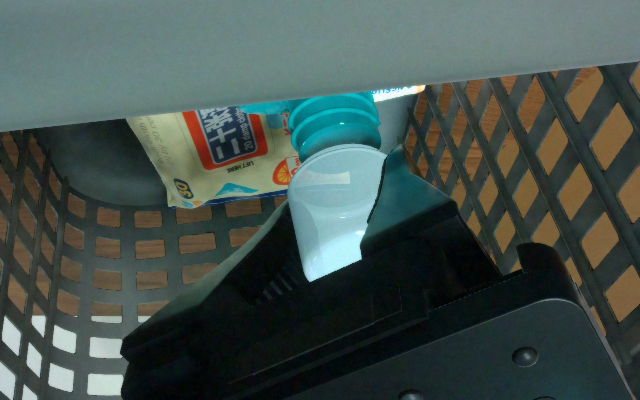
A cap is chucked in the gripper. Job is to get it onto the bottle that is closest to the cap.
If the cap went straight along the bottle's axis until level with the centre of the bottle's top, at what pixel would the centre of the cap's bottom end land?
(335, 153)

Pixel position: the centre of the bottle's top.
(340, 152)

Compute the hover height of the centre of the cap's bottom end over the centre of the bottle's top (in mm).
9 mm

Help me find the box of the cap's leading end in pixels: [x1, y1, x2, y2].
[292, 143, 390, 207]

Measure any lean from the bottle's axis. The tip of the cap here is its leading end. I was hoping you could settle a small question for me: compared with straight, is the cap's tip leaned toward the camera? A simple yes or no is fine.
No

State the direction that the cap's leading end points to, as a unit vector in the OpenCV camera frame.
[-0.17, -0.79, 0.60]

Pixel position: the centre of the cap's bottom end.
(341, 177)

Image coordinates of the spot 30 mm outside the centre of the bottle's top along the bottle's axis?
(361, 235)

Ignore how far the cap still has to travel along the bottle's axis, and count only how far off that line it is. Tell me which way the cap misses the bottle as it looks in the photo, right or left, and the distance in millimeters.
Left, 2 millimeters

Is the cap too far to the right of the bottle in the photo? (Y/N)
N

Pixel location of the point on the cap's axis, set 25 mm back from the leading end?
(358, 245)
